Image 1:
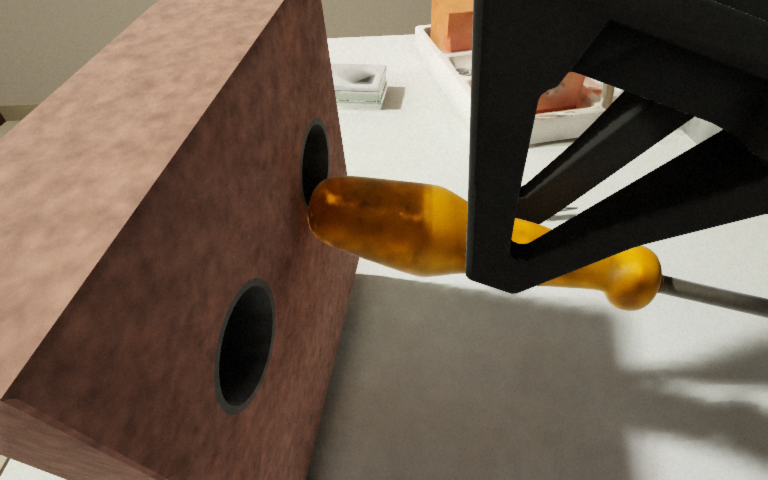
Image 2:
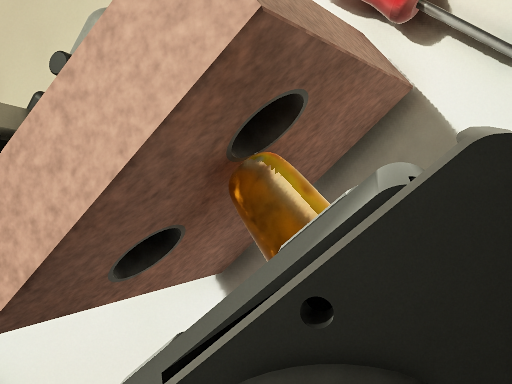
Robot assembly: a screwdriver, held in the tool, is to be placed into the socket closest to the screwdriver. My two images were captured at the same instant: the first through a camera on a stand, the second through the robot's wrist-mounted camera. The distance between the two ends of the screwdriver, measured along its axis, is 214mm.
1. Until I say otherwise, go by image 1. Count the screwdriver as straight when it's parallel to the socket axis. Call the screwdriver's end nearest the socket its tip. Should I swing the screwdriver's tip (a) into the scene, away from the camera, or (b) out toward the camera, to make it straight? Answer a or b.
a
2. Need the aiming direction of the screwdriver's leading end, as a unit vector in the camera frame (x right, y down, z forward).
[-0.97, -0.22, 0.06]
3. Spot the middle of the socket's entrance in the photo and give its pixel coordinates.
[316, 168]
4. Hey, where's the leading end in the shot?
[311, 204]
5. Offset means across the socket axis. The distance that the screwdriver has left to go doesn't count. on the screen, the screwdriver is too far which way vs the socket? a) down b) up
a
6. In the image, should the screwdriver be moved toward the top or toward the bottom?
Top
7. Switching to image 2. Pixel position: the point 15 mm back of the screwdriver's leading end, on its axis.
[276, 203]
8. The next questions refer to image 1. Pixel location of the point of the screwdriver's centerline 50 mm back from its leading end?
[488, 244]
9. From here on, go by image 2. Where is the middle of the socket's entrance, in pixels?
[267, 126]
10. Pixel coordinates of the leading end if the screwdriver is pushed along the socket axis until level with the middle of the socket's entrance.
[241, 158]
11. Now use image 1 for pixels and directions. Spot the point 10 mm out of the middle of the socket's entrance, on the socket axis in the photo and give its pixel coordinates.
[349, 170]
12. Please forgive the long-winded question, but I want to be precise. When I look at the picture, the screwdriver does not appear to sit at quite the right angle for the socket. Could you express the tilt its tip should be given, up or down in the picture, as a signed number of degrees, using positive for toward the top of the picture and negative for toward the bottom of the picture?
-8°
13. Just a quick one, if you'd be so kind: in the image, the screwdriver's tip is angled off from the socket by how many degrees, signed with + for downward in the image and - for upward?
-8°
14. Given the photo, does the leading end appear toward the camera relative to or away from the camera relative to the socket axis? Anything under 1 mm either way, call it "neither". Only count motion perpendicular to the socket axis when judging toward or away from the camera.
Toward
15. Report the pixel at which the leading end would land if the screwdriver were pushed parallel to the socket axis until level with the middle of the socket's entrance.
[305, 204]
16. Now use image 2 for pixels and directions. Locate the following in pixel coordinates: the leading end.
[244, 163]
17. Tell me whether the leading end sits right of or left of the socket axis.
Left
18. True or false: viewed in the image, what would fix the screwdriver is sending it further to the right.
True
